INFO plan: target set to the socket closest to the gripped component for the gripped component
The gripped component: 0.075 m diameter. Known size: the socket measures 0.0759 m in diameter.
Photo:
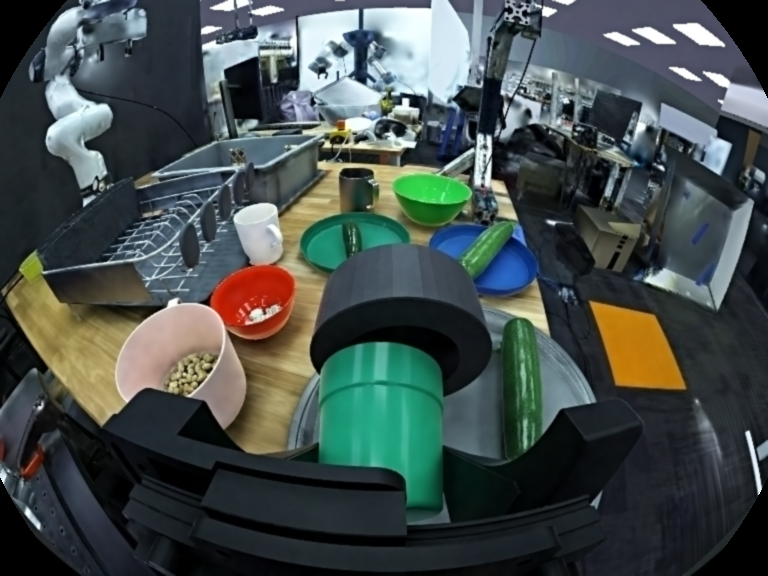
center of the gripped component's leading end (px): x=381, y=381
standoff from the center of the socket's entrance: 12.0 mm
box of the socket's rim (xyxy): [341, 325, 460, 392]
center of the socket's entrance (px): x=401, y=364
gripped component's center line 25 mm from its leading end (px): x=380, y=416
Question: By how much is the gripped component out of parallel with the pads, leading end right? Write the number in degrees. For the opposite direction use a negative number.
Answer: -1
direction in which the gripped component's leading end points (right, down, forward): [0.00, -0.60, 0.80]
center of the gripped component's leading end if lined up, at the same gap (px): x=401, y=380
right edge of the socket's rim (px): x=459, y=363
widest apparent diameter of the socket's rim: 119 px
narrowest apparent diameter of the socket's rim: 67 px
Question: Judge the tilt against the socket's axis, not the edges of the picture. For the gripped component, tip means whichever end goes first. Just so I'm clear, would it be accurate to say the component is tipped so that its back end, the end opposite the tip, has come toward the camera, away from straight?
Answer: Yes
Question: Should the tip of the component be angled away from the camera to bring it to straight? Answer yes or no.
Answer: no
